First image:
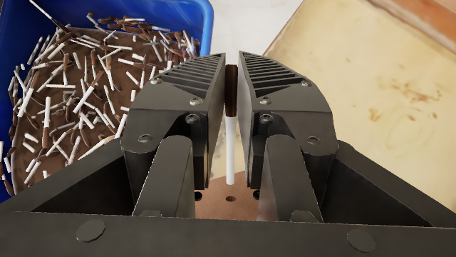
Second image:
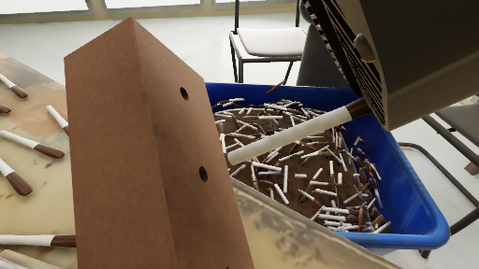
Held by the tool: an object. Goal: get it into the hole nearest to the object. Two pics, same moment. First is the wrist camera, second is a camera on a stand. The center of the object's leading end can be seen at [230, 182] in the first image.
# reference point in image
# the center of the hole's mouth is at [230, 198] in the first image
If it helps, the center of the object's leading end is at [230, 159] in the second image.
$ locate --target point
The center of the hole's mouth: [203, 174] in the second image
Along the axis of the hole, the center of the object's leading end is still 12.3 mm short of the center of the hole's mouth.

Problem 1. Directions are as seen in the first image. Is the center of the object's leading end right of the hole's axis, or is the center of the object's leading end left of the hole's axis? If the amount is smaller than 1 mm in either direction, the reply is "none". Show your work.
Leading end at [230, 182], hole at [230, 198]
Gap along the axis ≈ 12.3 mm
Pushed straight in, it lands at [230, 201]
Its miss has a component of 0.6 px left
Scale that way ≈ 1.7 px/mm
Offset = 0.6 / 1.7 = 0.4 mm
Final answer: none
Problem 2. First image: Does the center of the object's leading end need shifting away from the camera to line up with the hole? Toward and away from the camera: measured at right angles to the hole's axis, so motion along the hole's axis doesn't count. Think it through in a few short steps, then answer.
The first image: leading end at [230, 182], hole at [230, 198]
The second image: leading end at [230, 159], hole at [203, 174]
Let g be the gap along the axis, d the offset away from the first image's camera, and s the offset to the right in the first image
s ≈ -0.4 mm
In the first image it looks 8.9 mm out along the axis: 0.83 g + 0.56 d = 8.9
In the second image it looks -1.8 mm across the axis (down is positive): 0.66 d + 0.75 s = -1.8
Solving: g = 12.3 mm, d = -2.3 mm
Final answer: Yes
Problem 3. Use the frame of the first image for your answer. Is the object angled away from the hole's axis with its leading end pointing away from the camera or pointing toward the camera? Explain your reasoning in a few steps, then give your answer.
If it were straight, the object would be seen about 59° from end-on
It's seen about 57° from end-on
Its rear end leans 59 - 57 = 2° toward the camera, so its leading end points away from the camera
Final answer: Away
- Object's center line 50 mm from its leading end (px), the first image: [231, 97]
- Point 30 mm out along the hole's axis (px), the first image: [231, 152]
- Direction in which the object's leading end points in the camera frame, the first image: [0.00, 0.93, 0.37]
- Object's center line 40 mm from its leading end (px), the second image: [347, 112]
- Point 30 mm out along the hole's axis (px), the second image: [281, 146]
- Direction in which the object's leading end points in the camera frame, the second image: [-0.88, 0.37, 0.28]
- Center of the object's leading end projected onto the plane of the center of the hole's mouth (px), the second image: [200, 170]
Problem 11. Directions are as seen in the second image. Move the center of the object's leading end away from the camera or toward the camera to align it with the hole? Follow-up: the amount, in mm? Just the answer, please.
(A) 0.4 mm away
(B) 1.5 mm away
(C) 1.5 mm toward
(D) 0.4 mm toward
B
